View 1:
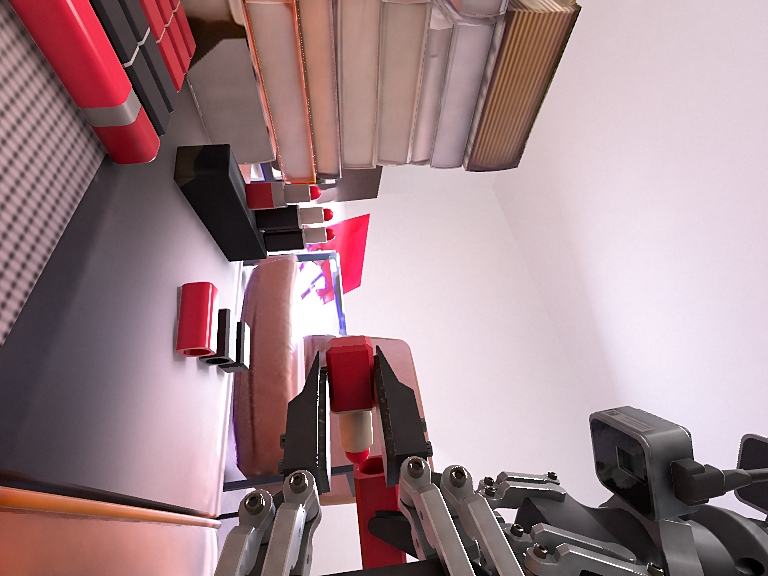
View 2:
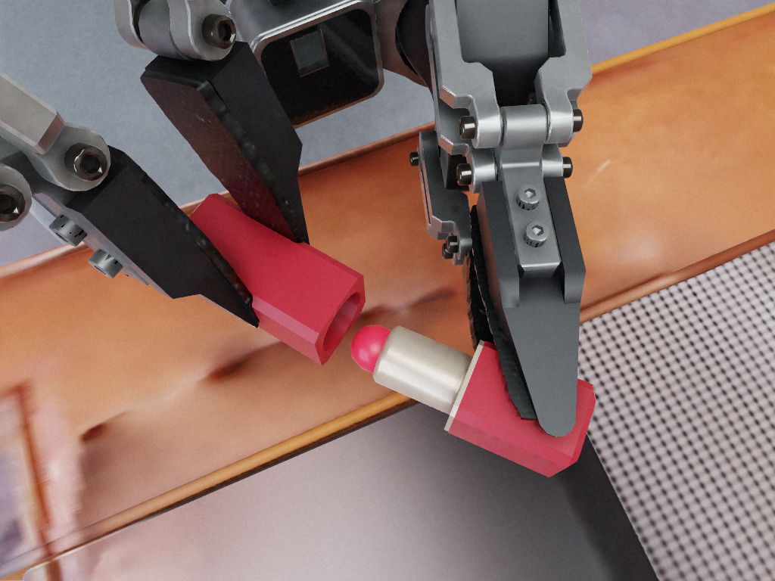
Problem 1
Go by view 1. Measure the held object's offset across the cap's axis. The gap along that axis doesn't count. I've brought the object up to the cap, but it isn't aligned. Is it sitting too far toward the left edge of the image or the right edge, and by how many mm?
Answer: The left edge, 8 mm

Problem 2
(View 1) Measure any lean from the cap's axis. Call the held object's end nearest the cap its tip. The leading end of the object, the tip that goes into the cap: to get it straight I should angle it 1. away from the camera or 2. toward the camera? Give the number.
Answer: 2
